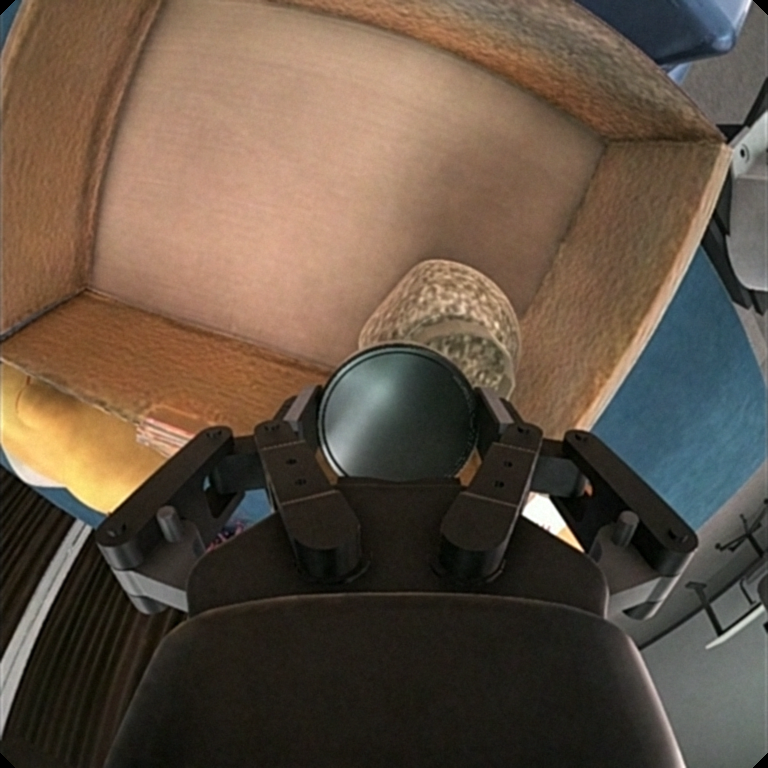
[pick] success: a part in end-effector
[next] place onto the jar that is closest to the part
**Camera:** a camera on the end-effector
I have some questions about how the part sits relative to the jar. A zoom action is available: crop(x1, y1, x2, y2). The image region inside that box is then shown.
crop(230, 240, 600, 610)
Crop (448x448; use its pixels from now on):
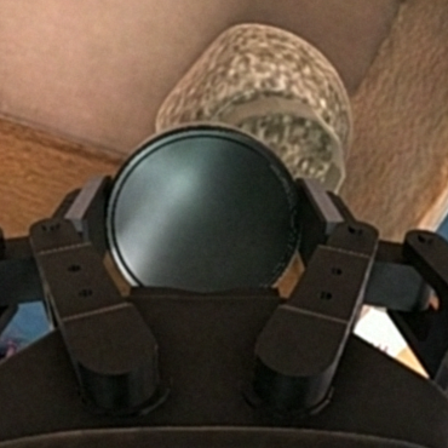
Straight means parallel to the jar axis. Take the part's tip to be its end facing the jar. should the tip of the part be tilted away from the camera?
no
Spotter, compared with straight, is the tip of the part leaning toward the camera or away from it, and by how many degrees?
Away from the camera, 18°
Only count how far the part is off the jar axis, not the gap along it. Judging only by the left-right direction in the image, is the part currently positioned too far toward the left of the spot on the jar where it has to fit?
Yes
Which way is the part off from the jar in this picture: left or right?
left
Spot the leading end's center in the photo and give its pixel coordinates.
(202, 212)
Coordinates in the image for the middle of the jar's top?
(275, 178)
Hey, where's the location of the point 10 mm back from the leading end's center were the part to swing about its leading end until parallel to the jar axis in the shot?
(204, 229)
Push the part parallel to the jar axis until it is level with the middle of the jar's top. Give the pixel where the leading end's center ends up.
(200, 185)
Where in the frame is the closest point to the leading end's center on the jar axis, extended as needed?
(285, 204)
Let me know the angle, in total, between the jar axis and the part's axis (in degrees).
18
